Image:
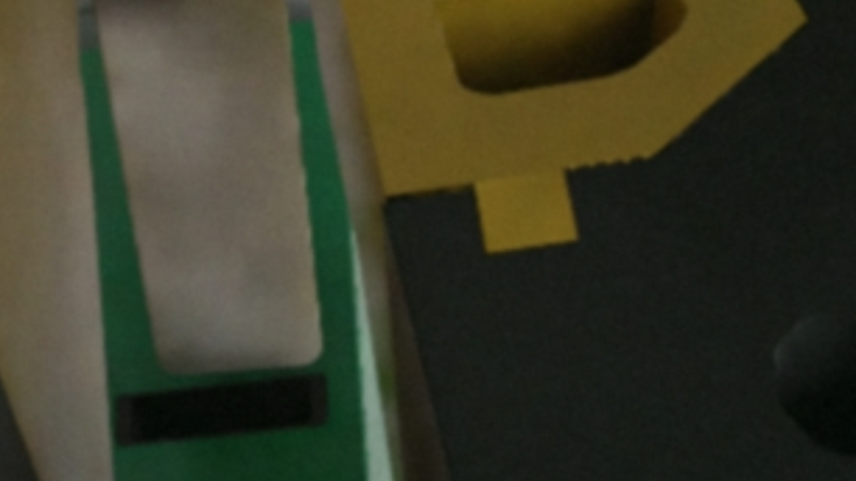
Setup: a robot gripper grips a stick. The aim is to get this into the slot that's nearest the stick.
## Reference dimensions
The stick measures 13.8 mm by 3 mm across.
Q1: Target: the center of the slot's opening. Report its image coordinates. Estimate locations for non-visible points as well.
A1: [220, 410]
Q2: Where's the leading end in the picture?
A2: [240, 358]
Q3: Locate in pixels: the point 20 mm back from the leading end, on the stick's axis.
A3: [218, 200]
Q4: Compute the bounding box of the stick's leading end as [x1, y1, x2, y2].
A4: [159, 337, 322, 379]
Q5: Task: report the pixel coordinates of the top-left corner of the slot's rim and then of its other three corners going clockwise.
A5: [131, 397], [310, 377], [312, 423], [130, 442]
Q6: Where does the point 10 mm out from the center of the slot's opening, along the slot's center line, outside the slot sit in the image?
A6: [199, 336]
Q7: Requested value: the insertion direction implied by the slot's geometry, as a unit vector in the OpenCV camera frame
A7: [0.21, 0.73, 0.65]
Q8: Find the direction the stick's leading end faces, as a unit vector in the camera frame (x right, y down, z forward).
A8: [0.13, 0.73, 0.67]
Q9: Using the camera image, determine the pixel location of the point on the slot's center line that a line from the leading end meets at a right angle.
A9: [213, 384]
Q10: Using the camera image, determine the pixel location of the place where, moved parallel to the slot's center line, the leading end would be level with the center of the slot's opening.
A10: [247, 384]
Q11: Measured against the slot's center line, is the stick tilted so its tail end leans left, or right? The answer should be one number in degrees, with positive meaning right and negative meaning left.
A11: 4
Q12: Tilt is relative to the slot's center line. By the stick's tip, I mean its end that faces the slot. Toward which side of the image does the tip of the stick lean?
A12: Left
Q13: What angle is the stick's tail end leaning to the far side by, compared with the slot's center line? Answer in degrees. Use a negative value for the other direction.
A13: -1
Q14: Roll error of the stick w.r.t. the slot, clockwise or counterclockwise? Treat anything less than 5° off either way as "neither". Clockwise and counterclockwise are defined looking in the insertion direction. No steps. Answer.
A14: neither
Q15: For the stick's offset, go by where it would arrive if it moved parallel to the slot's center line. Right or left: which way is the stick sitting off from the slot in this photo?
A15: right
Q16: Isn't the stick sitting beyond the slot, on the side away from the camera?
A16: Yes
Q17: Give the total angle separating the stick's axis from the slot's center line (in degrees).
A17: 5
